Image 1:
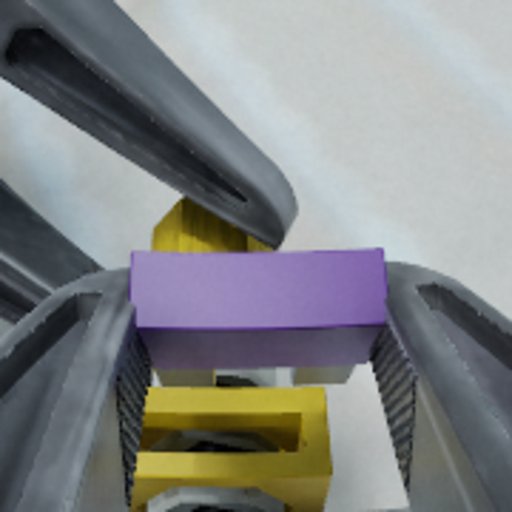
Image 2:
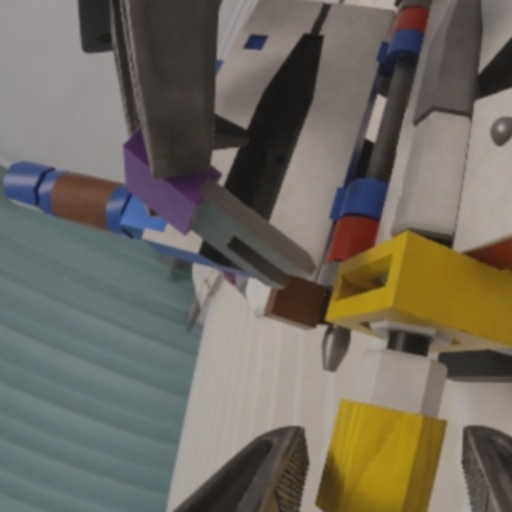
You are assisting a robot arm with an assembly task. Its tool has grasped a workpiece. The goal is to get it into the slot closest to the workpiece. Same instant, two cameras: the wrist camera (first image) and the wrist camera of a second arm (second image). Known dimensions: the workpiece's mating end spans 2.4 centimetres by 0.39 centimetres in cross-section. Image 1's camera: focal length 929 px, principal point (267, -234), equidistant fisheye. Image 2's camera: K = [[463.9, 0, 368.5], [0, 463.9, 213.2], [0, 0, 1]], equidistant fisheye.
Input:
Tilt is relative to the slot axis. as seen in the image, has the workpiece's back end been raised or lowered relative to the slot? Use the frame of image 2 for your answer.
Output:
it's been raised.

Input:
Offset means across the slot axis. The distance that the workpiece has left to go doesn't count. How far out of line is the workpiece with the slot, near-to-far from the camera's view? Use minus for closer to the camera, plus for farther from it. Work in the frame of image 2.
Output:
+4 mm

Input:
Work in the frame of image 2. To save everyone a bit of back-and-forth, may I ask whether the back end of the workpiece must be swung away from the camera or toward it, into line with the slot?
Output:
Toward

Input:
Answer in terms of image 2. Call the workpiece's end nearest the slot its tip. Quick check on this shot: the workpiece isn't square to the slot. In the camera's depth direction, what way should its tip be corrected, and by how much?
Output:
Away from the camera, 3.7°

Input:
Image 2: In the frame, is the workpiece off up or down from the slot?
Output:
down

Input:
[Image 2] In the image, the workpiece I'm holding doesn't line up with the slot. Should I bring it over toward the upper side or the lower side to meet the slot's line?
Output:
upper
